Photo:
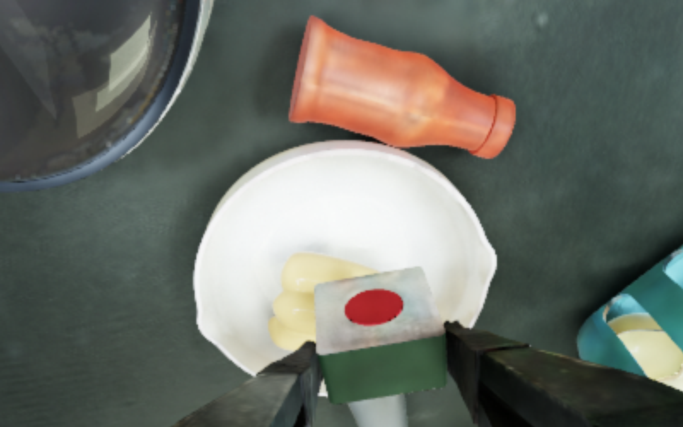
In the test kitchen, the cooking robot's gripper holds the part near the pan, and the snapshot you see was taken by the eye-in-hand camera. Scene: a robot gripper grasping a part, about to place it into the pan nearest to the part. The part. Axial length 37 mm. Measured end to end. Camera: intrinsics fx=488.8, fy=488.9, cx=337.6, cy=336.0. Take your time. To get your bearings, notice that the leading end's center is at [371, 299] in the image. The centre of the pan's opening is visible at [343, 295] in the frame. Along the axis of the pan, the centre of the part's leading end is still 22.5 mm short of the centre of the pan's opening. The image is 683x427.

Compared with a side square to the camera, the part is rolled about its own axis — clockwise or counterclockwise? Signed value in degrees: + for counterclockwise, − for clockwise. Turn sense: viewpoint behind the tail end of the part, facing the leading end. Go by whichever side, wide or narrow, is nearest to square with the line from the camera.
-2

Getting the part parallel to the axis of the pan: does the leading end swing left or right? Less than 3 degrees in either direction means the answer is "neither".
neither

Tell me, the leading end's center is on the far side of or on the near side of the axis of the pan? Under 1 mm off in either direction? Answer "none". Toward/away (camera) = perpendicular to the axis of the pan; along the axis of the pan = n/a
Near side

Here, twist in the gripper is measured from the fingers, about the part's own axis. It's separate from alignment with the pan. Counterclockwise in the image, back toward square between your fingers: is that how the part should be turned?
No

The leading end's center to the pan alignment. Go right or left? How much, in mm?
Left, 10 mm

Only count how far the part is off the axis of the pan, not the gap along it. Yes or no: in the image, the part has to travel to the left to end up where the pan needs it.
Yes

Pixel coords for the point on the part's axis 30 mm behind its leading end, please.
[382, 356]

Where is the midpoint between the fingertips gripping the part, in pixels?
[378, 339]

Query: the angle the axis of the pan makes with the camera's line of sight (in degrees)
35 degrees

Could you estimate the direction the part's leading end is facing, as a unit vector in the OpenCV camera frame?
[-0.06, -0.63, 0.77]

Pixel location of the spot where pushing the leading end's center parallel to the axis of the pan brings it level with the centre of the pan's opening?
[364, 265]
